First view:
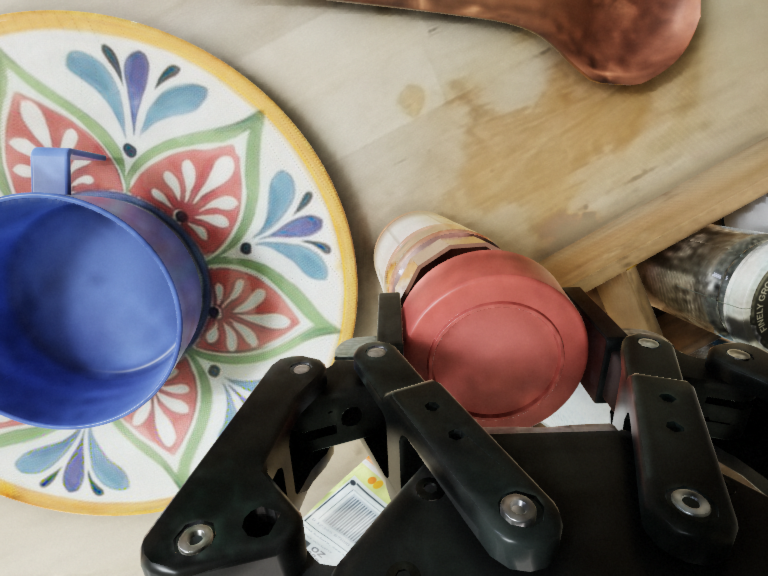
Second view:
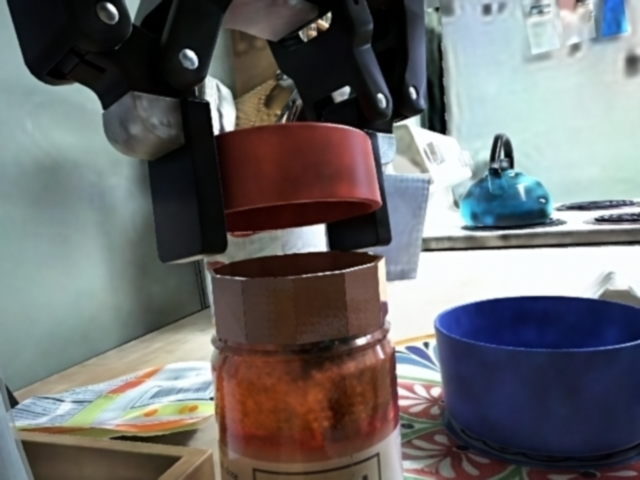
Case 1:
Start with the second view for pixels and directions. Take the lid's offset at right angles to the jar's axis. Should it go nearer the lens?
Yes

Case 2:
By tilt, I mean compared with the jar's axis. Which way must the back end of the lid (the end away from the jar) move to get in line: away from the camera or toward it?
Toward it

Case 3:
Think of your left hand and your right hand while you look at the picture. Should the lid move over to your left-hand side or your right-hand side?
It should move over to the right-hand side.

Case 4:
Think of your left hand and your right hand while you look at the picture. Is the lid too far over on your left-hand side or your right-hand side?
It's too far over on the left-hand side.

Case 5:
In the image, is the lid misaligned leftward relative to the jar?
Yes

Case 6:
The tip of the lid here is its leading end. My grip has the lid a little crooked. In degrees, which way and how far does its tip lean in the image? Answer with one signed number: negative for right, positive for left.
-2°

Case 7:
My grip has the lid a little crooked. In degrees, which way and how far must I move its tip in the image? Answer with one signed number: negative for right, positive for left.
2°
